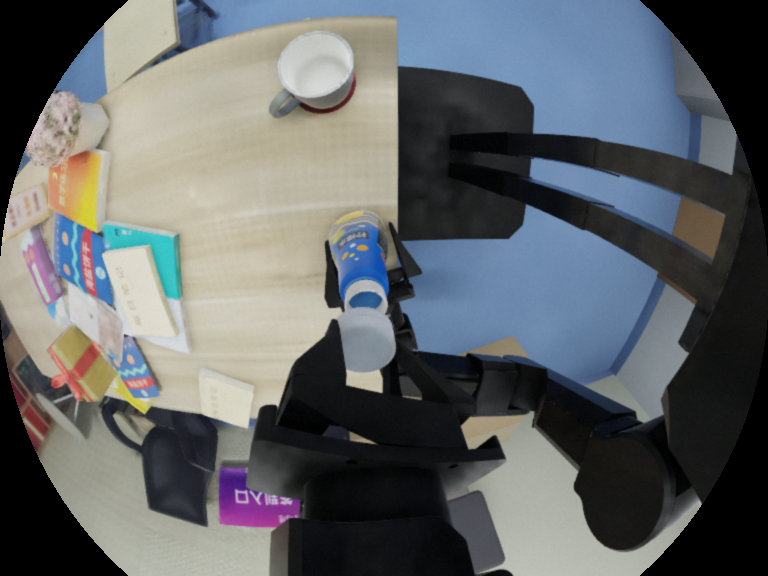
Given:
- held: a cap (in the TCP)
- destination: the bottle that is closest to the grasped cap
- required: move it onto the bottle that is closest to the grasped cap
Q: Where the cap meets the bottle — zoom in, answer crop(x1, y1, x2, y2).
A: crop(290, 250, 420, 380)
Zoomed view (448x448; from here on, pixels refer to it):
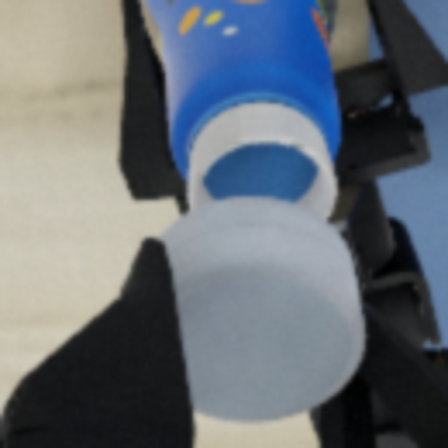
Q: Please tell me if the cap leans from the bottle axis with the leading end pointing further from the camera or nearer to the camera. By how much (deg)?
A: nearer, 1°
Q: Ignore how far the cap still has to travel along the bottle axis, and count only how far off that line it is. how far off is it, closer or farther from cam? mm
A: closer, 7.1 mm
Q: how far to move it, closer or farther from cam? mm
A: farther, 7.1 mm
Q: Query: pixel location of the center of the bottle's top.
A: (263, 197)
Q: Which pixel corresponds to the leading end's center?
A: (249, 281)
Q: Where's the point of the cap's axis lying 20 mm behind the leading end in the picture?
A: (254, 351)
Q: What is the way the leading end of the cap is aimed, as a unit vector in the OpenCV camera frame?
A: [-0.11, -0.50, 0.86]
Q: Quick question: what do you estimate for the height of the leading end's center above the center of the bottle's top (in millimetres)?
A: 39.4 mm
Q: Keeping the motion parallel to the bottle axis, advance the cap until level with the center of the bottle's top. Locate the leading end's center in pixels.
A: (239, 174)
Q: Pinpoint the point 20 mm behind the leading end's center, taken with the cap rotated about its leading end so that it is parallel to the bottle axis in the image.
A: (256, 350)
